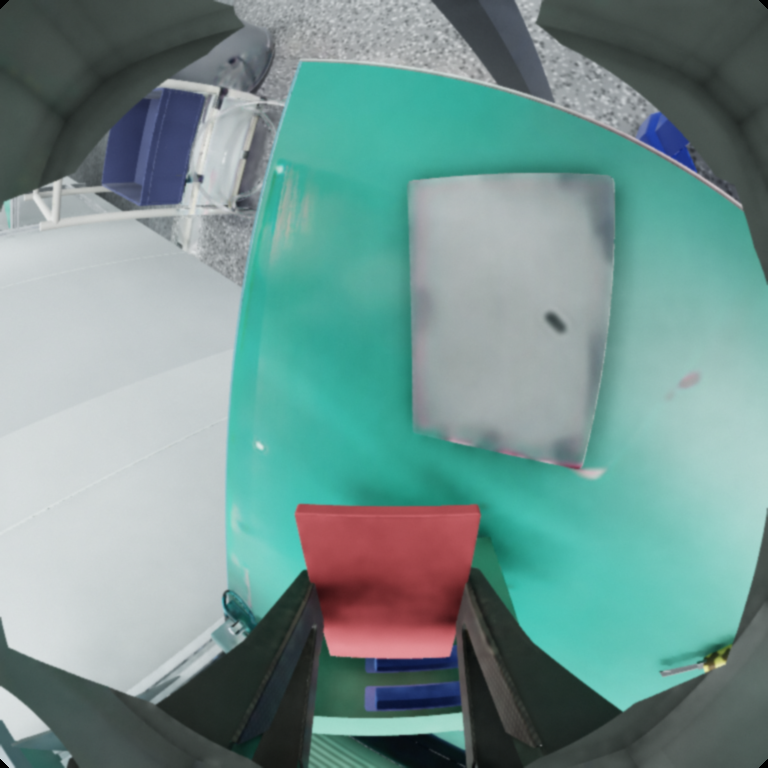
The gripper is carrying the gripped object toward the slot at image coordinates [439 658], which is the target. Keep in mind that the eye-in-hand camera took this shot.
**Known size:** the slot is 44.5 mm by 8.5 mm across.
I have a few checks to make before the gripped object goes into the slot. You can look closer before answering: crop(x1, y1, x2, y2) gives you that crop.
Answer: crop(220, 260, 640, 680)
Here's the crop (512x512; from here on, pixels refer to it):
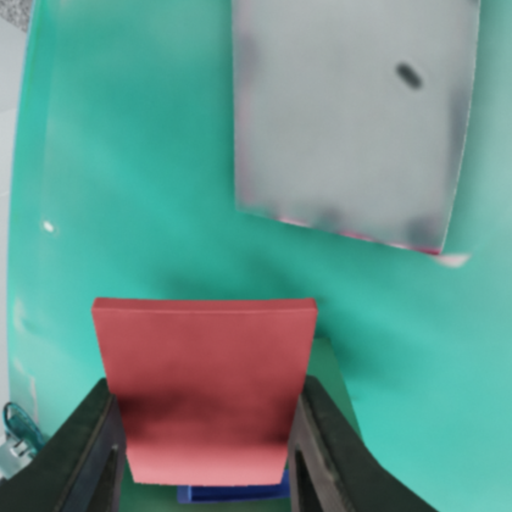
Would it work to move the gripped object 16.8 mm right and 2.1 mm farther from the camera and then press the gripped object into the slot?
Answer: No. Turn the gripped object 3° counterclockwise, as seen from its rear end. Then make that move, and guide it straight in.
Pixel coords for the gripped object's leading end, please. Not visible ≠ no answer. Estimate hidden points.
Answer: [207, 480]
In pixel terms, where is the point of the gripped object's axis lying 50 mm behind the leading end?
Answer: [204, 371]
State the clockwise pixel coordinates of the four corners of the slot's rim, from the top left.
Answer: [188, 476], [339, 464], [345, 487], [188, 501]
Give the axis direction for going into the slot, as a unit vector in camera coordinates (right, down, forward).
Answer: [0.02, 0.93, 0.37]
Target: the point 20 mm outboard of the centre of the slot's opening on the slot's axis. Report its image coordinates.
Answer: [273, 452]
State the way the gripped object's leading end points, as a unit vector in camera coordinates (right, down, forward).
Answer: [0.02, 0.93, 0.37]
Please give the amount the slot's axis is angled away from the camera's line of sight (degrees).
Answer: 26°
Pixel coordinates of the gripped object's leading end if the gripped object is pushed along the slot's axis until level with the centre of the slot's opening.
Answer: [207, 488]
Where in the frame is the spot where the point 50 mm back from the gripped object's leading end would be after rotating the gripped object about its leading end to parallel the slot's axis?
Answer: [203, 370]
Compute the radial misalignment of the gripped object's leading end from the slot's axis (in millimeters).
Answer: 17.0 mm
